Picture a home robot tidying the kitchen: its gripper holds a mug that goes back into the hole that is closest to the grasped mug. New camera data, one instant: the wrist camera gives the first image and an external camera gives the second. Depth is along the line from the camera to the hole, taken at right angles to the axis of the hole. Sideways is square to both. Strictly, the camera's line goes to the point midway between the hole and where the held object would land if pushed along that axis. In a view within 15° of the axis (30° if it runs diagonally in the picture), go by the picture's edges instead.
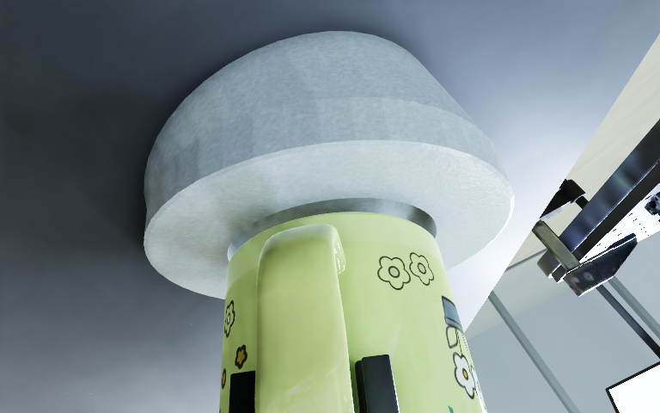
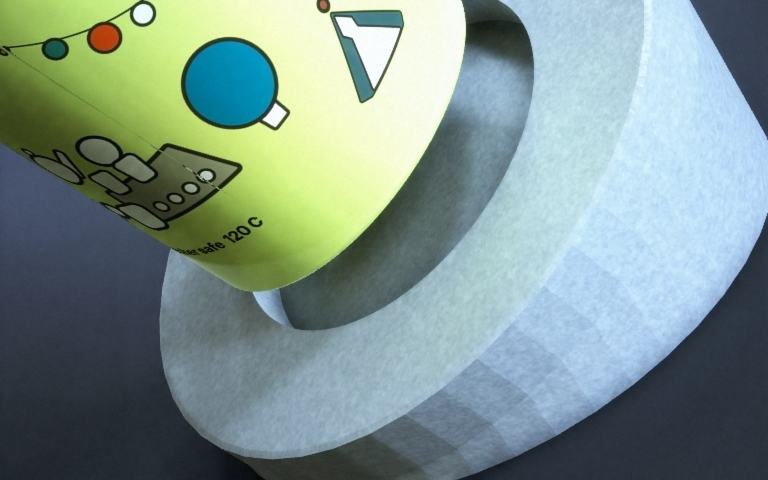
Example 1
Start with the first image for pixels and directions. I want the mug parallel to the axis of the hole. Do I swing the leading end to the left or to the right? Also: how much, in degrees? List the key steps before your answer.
Leading end at [333, 268]
50 mm back along its center line: [349, 403]
If it were straight, that would be at [352, 405]
The difference has a component of 2.3 px to the left
At about 2.95 px/mm, that's 2.3 / 2.95 = 0.8 mm
Its rear end leans asin(0.8 / 50) = 1° that way, so its leading end points to the right
So: left, 1 degree
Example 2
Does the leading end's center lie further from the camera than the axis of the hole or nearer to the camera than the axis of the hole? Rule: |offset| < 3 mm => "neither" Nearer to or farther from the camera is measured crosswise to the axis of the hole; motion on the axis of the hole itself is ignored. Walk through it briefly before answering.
The first image: leading end at [333, 268], hole at [333, 251]
The second image: leading end at [337, 132], hole at [382, 157]
Let g be the gap along the axis, d the offset away from the first image's camera, and s the offset to the right in the first image
s ≈ -0.8 mm
In the first image it looks 6.8 mm out along the axis: 0.92 g + 0.39 d = 6.8
In the second image it looks 11.5 mm out along the axis: 0.85 g - 0.52 d + 0.07 s = 11.5
Solving: g = 9.9 mm, d = -6.0 mm
So: nearer
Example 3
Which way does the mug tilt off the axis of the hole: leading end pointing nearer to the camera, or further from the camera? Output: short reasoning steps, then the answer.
If it were straight, the mug would be seen about 69° from end-on
It's seen about 64° from end-on
Its rear end leans 69 - 64 = 5° nearer to the camera, so its leading end points further from the camera
So: further
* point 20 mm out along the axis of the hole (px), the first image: [339, 296]
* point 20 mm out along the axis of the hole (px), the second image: [320, 110]
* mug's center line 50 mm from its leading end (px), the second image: [163, 8]
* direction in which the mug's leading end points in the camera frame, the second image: [0.73, 0.50, 0.47]
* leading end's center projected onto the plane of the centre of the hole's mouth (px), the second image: [368, 154]
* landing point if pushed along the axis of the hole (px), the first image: [330, 245]
